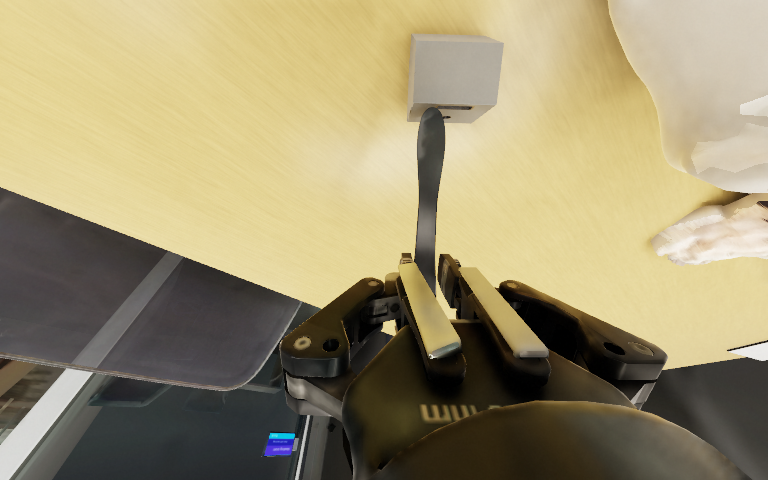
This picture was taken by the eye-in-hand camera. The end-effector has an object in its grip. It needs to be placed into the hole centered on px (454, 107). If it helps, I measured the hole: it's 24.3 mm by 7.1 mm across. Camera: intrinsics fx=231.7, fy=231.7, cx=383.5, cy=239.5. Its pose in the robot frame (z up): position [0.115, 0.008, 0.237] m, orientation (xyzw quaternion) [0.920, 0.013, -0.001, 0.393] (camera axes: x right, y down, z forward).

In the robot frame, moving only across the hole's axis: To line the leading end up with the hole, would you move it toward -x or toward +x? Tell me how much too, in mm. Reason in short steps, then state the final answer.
Move to the right ≈ 14.8 mm, along [0.97, 0.12, 0.19]
Move further from the camera ≈ 6.4 mm, along [0.22, -0.54, -0.81]
x: 14.8 × 0.97 + 6.4 × 0.22 = 15.8 mm
Final answer: 15.8 mm +x

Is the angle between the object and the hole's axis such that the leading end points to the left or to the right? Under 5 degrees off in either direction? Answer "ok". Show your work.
Leading end at [432, 107]
50 mm back along its center line: [428, 181]
If it were straight, that would be at [427, 182]
The difference has a component of 1.3 px to the right
At about 1.4 px/mm, that's 1.3 / 1.4 = 0.9 mm
Its tail end leans asin(0.9 / 50) = 1° that way, so its leading end points to the left
Final answer: ok

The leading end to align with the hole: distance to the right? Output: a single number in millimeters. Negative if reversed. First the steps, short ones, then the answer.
Leading end at [432, 107], hole at [454, 107]
Gap along the axis ≈ 1.3 mm
Pushed straight in, it lands at [432, 105]
Its miss has a component of 21.8 px to the left
Scale that way ≈ 1.48 px/mm
Offset = 21.8 / 1.48 = 14.7 mm
Final answer: 14.7

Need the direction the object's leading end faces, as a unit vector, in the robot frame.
[0.01, 0.76, -0.65]

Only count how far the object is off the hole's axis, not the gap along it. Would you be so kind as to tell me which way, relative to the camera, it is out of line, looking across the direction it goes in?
Toward the camera

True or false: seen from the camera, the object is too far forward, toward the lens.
True

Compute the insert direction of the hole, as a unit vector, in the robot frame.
[0.00, 0.83, -0.56]

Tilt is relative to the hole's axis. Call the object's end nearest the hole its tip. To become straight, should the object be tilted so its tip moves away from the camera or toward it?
It should be tilted so its tip moves toward the camera.

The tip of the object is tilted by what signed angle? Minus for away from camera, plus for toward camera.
-7°

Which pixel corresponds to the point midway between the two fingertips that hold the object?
[424, 266]

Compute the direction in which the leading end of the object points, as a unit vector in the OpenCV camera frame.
[0.03, -0.99, -0.10]
